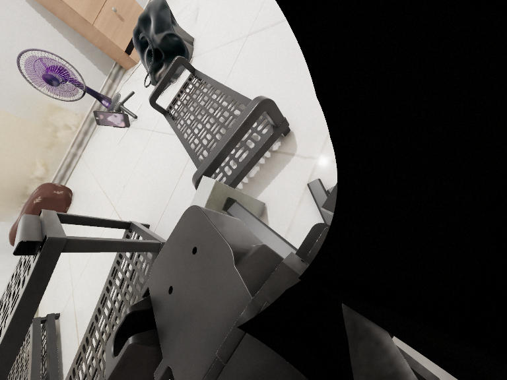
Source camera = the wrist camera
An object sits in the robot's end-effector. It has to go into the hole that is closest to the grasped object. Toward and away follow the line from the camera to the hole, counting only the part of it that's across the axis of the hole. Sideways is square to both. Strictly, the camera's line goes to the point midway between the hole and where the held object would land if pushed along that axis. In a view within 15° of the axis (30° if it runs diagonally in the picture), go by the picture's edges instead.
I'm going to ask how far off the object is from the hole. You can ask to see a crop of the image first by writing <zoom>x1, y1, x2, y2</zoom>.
<zoom>200, 170, 300, 270</zoom>
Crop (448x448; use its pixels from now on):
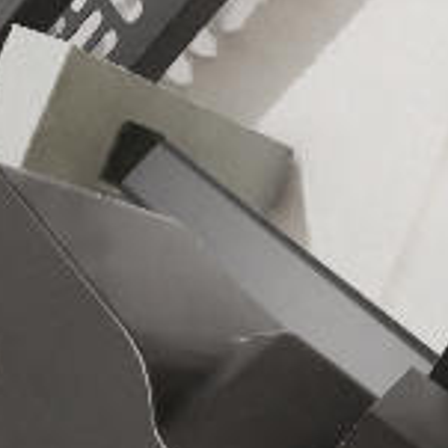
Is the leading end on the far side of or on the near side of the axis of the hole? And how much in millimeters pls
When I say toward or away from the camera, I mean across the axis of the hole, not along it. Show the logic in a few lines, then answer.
Leading end at (156, 178), hole at (133, 160)
Gap along the axis ≈ 14.5 mm
Pushed straight in, it lands at (126, 165)
Its miss has a component of 4.7 px to the near side
Scale that way ≈ 2.04 px/mm
Offset = 4.7 / 2.04 = 2.3 mm
Answer: Near side, 2.3 mm
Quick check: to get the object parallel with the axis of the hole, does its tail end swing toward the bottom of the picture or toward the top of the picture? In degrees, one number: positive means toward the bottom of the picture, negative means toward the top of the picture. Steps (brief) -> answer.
Leading end at (156, 178)
50 mm back along its center line: (256, 265)
If it were straight, that would be at (277, 235)
The difference has a component of 35.9 px toward the bottom of the picture
At about 3.61 px/mm, that's 35.9 / 3.61 = 9.9 mm
Its tail end leans asin(9.9 / 50) = 11° that way, so its leading end points toward the top of the picture
Answer: -11
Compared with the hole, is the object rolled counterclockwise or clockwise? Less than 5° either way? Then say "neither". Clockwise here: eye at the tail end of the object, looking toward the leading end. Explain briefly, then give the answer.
Across its leading end, its midline runs from (131, 204) to (179, 153)
Matched to the hole, that would run from (138, 208) to (173, 149)
So it's rolled about 19° clockwise
Answer: Clockwise
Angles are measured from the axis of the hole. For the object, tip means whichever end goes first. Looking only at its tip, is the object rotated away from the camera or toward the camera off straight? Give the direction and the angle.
Away from the camera, 2°
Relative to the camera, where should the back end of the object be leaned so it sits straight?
Away from the camera
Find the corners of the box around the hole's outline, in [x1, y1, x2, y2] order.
[95, 118, 169, 200]
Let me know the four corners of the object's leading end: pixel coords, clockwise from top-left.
(164, 135), (194, 170), (148, 220), (114, 188)
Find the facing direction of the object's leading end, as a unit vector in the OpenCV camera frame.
[-0.64, -0.41, 0.66]
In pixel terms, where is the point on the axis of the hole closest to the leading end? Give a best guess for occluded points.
(163, 174)
